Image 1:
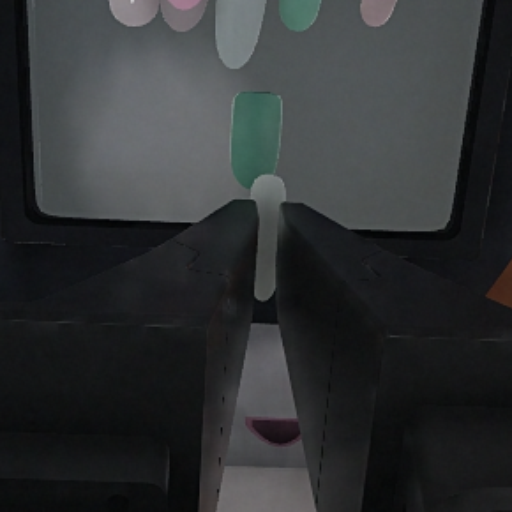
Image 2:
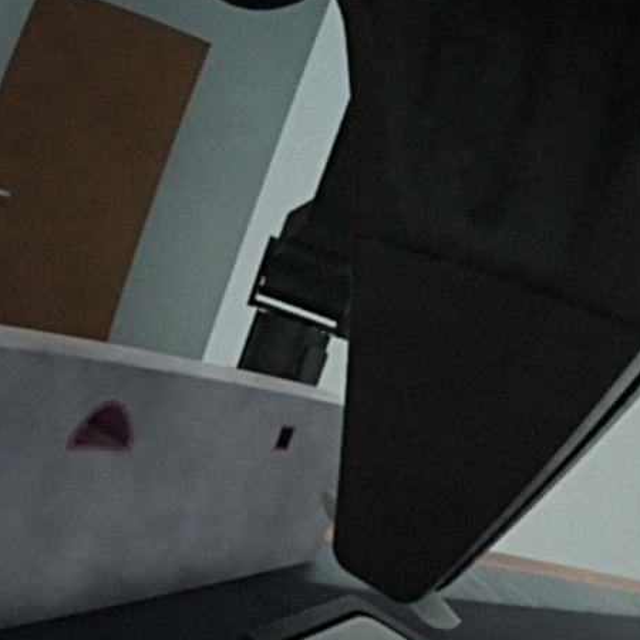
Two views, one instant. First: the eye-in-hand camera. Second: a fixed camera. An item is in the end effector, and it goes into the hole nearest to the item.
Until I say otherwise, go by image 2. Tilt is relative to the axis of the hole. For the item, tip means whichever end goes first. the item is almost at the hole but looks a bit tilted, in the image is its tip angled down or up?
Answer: its tip is angled up.

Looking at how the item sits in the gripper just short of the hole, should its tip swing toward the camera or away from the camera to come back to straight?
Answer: Its tip should swing 4° away from the camera.

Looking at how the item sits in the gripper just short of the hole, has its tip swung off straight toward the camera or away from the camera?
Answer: Its tip has swung 4° toward the camera.

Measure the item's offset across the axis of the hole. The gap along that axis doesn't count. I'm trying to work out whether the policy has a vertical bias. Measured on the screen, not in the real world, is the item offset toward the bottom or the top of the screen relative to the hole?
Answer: Top

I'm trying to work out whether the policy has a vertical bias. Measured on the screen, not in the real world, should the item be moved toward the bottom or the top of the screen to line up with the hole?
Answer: Bottom

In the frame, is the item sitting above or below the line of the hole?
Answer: Above

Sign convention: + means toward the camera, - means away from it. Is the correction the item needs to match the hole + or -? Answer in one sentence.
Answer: The correction is +.

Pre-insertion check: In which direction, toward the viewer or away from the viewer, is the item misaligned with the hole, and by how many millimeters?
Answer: Away from the viewer, 3.5 mm
